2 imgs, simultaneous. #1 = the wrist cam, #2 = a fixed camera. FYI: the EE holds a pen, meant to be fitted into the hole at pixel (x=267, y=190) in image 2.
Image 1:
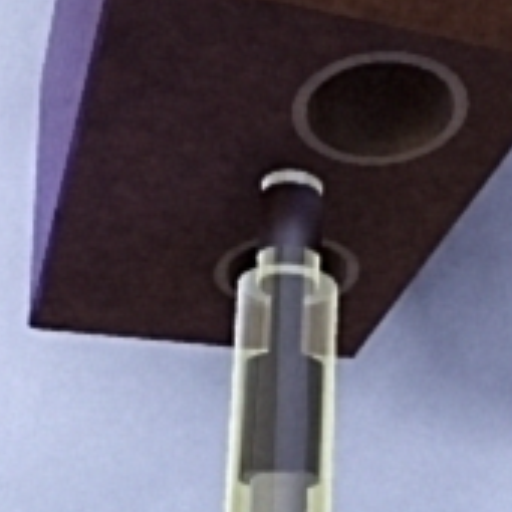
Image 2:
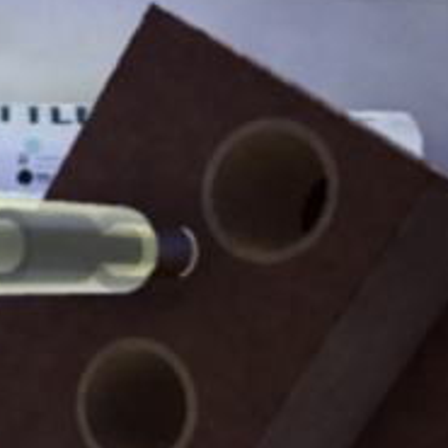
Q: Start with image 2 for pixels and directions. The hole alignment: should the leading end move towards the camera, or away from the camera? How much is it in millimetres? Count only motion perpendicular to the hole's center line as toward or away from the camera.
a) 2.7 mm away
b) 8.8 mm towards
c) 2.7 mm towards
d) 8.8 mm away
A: b
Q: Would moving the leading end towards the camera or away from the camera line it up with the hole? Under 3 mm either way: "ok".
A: Towards
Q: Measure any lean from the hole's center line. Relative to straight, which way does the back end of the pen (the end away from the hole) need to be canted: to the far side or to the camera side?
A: Camera side
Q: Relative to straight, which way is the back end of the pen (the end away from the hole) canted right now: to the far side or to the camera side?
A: Far side
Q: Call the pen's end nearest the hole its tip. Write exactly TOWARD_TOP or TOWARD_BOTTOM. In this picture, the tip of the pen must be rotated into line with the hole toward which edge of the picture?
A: TOWARD_BOTTOM
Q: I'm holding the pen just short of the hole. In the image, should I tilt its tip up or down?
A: Down
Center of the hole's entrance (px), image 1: (380, 111)
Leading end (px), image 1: (292, 185)
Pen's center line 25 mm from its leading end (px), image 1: (282, 418)
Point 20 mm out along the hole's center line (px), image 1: (400, 293)
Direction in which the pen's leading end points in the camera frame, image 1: [-0.01, -0.93, 0.36]
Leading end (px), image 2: (176, 251)
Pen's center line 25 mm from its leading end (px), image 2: (43, 247)
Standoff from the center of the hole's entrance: 1.4 mm
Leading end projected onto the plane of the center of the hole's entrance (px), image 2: (181, 252)
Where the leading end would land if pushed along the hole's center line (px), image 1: (291, 174)
